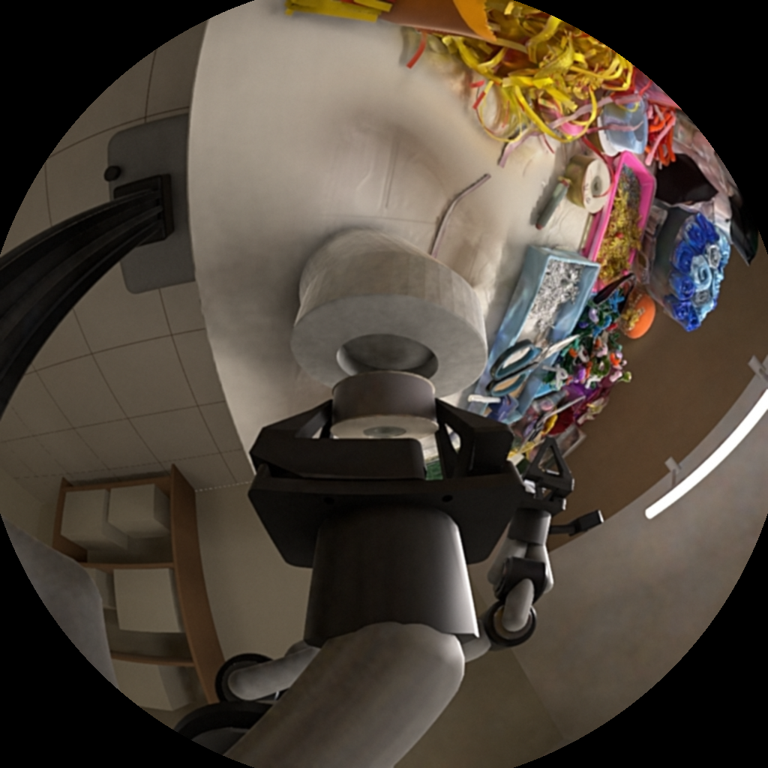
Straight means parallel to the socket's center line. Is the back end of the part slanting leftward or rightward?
It slants rightward.

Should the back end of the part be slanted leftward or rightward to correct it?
It should be slanted leftward.

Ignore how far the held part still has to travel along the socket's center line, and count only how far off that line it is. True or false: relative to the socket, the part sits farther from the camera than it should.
True

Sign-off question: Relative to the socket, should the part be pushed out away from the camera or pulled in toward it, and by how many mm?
In toward the camera, 4 mm

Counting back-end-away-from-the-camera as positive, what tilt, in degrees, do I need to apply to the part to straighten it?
-2 degrees

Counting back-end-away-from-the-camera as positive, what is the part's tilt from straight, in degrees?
2 degrees
